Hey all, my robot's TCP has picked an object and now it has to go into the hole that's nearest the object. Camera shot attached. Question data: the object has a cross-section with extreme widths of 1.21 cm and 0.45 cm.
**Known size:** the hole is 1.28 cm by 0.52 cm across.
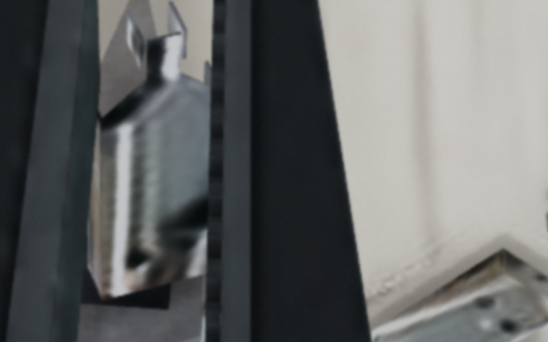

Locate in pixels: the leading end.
(151, 269)
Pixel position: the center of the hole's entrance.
(108, 285)
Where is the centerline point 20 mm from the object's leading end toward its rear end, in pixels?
(154, 135)
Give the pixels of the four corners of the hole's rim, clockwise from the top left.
(49, 261), (172, 269), (169, 310), (44, 301)
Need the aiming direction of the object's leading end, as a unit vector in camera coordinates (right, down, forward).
[0.02, 0.73, 0.68]
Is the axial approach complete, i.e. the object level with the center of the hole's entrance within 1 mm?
No
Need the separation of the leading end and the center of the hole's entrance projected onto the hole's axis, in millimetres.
2.8 mm
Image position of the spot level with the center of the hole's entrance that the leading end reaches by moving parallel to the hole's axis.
(151, 286)
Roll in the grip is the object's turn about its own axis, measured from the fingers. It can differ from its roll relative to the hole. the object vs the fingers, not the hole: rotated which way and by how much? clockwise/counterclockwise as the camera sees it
counterclockwise, 21°
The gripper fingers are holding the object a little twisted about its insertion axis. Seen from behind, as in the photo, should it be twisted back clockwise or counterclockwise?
Clockwise
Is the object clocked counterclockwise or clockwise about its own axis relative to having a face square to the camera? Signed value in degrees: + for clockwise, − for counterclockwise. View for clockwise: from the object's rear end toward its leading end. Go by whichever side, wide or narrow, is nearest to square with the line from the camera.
-20
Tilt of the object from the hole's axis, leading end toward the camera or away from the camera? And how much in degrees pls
0°
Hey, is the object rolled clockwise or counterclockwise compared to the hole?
Counterclockwise
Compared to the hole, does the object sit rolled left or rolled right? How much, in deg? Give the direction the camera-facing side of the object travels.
Right, 23°
